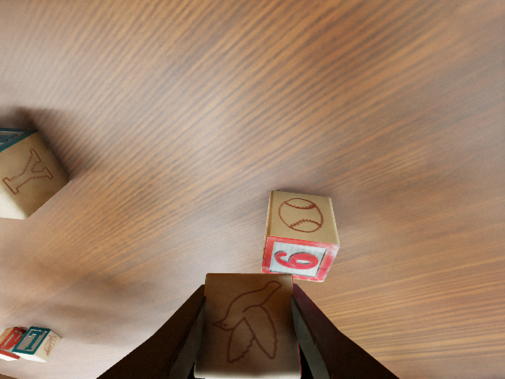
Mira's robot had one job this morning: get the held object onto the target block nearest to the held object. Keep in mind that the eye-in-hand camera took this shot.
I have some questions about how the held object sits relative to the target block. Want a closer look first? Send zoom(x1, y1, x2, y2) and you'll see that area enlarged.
zoom(80, 69, 390, 379)
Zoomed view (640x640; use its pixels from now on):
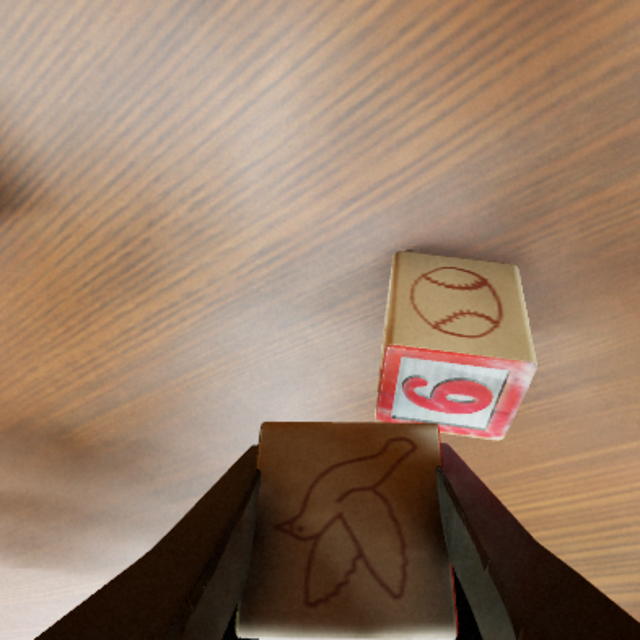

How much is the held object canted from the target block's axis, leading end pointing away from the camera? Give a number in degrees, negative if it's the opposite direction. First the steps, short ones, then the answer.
If it were straight, the held object would be seen about 62° from end-on
It's seen about 74° from end-on
Its back end leans 74 - 62 = 12° away from the camera, so its leading end points towards the camera
Answer: -12

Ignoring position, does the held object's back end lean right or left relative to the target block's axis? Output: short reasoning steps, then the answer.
Leading end at [350, 444]
20 mm back along its center line: [348, 566]
If it were straight, that would be at [334, 559]
The difference has a component of 12.2 px right
At about 5.97 px/mm, that's 12.2 / 5.97 = 2.0 mm
Its back end leans asin(2.0 / 20) = 6° that way, so its leading end points left
Answer: Right
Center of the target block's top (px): [448, 397]
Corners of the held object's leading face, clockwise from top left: [260, 418], [439, 419], [421, 465], [281, 464]
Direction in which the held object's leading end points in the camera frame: [0.01, -0.79, 0.61]
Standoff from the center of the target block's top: 13.2 mm
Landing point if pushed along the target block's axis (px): [358, 387]
